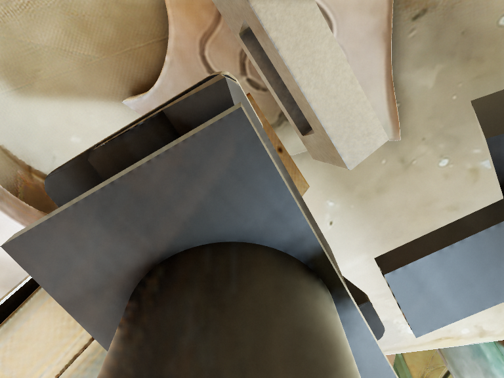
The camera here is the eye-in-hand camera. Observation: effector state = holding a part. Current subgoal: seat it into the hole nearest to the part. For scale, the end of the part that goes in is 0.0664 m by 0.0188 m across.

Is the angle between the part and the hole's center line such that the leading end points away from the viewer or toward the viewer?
away

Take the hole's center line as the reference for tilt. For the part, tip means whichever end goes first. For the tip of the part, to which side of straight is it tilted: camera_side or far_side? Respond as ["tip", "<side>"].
["tip", "far_side"]

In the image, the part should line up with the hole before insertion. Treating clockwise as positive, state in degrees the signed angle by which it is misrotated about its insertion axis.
+2°

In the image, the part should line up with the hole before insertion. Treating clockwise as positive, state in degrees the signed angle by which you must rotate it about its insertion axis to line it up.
-2°

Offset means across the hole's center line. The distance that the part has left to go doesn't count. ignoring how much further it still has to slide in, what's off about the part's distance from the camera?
it's too far

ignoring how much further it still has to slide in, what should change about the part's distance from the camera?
make it closer
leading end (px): (272, 147)
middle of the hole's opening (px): (276, 84)
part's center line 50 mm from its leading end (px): (216, 207)
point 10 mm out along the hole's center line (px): (261, 95)
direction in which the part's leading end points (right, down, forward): [0.58, -0.65, 0.50]
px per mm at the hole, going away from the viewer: 0.6
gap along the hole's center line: 18 mm
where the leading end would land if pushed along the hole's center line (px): (298, 127)
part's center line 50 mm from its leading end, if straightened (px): (201, 202)
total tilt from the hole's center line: 26 deg
